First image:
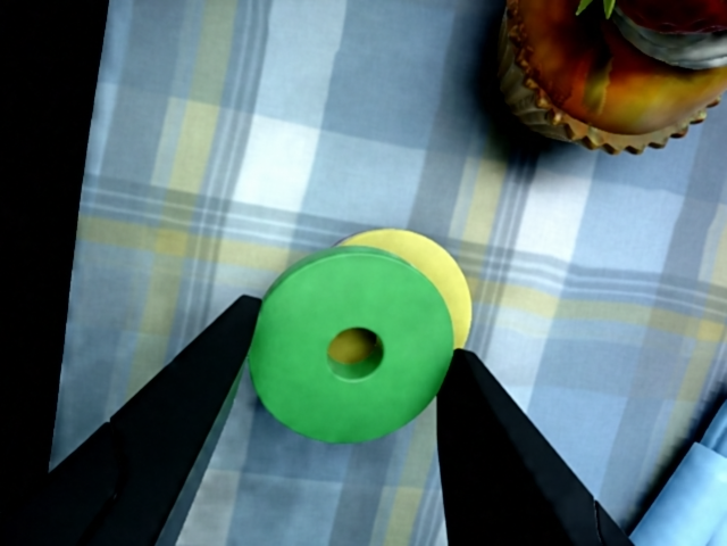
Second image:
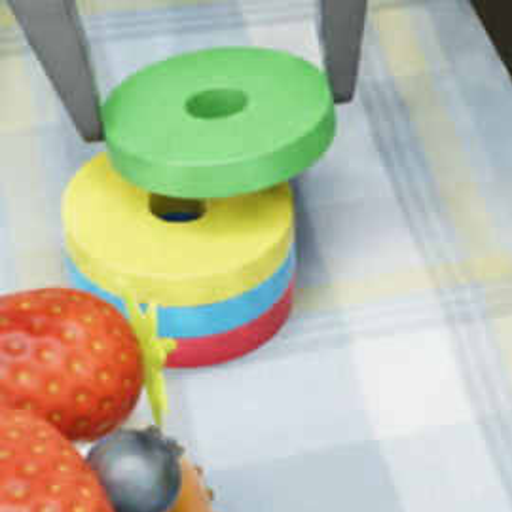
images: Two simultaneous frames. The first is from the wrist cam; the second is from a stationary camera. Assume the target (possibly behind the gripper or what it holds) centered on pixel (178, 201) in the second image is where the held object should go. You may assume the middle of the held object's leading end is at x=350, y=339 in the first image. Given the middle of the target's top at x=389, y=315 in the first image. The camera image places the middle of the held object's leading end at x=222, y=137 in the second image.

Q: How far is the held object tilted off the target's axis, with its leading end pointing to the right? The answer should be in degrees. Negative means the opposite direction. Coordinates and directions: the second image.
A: 7
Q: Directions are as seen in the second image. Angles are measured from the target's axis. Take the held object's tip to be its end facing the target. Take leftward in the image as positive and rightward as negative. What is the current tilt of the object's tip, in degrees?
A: -7°
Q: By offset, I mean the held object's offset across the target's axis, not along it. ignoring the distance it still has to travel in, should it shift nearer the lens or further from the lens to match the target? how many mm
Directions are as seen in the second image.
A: nearer the lens, 6.9 mm
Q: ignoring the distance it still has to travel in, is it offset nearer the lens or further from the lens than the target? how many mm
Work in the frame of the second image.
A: further from the lens, 6.9 mm
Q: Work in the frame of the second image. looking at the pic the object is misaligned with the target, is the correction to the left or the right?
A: to the left
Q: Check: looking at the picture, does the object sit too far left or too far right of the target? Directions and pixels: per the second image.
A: Too far right
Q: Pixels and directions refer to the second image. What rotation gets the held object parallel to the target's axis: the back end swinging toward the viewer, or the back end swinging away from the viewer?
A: toward
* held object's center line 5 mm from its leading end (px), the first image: x=353, y=348
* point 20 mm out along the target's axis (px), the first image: x=406, y=335
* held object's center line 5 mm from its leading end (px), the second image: x=218, y=114
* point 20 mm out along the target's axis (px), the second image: x=174, y=118
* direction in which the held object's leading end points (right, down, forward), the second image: [0.03, 0.78, 0.63]
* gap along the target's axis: 10.1 mm
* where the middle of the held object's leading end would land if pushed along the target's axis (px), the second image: x=224, y=178
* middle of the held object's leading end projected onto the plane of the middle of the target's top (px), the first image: x=347, y=328
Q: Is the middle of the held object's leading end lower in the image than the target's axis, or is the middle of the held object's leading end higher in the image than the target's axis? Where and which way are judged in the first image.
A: lower
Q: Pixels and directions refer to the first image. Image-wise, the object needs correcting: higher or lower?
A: Higher
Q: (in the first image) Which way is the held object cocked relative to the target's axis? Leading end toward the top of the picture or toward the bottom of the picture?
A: up
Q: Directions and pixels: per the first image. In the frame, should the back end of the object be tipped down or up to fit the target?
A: up
